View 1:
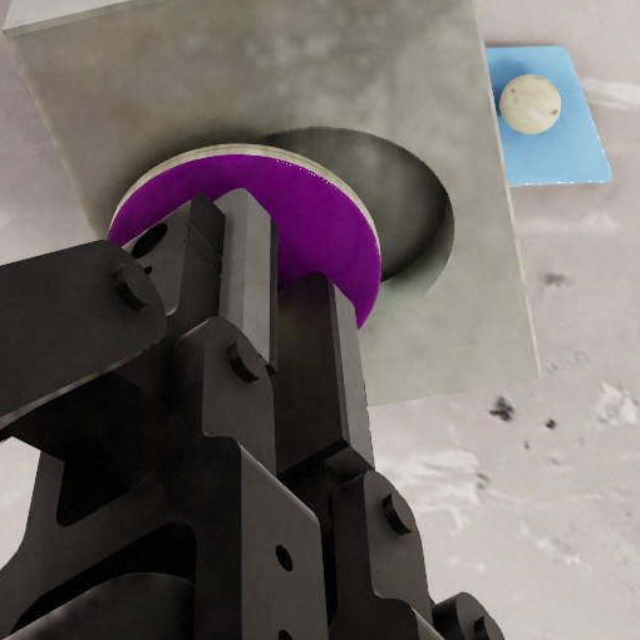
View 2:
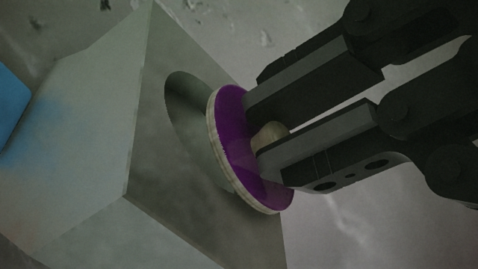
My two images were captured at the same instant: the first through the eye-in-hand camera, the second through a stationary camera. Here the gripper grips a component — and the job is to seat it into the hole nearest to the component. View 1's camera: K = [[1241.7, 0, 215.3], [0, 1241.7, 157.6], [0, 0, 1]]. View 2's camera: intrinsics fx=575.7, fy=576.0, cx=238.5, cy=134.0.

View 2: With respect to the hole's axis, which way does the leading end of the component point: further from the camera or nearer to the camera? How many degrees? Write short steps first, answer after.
If it were straight, the component would be seen about 68° from end-on
It's seen about 64° from end-on
Its back end leans 68 - 64 = 4° nearer to the camera, so its leading end points further from the camera
Answer: 4 degrees further
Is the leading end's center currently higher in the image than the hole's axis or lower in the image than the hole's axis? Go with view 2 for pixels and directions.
Lower
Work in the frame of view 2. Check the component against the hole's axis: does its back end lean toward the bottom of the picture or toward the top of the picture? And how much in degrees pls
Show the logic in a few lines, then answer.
Leading end at (248, 150)
10 mm back along its center line: (275, 137)
If it were straight, that would be at (274, 134)
The difference has a component of 2.8 px toward the bottom of the picture
At about 3.3 px/mm, that's 2.8 / 3.3 = 0.8 mm
Its back end leans asin(0.8 / 10) = 5° that way, so its leading end points toward the top of the picture
Answer: 5 degrees down
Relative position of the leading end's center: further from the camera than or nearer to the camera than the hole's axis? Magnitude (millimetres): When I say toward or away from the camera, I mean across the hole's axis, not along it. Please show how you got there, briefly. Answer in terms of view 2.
View 2: leading end at (248, 150), hole at (213, 131)
View 1: leading end at (243, 258), hole at (315, 237)
Let g be the gap along the axis, d the offset away from view 2's camera, and s the offset downward in view 2
s ≈ 10.7 mm
In view 2 it looks 6.1 mm out along the axis: 0.91 g + 0.41 d - 0.01 s = 6.1
In view 1 it looks -11.4 mm across the axis (right is positive): -0.43 d - 0.9 s = -11.4
Solving: g = 5.0 mm, d = 4.1 mm
Answer: 4.1 mm further
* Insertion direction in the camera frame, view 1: [0.02, -0.61, 0.79]
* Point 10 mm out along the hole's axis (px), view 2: (238, 115)
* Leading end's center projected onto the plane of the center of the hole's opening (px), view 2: (235, 157)
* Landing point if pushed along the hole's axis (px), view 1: (243, 237)
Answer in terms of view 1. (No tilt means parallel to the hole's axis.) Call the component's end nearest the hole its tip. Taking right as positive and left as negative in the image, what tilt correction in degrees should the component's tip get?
-3°
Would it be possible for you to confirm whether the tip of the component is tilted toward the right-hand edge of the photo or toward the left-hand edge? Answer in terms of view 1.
It is tilted toward the right-hand edge.
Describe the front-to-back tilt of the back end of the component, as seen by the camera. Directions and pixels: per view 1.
Leaning toward the camera
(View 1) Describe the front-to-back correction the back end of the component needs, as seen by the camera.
Leaning away from the camera
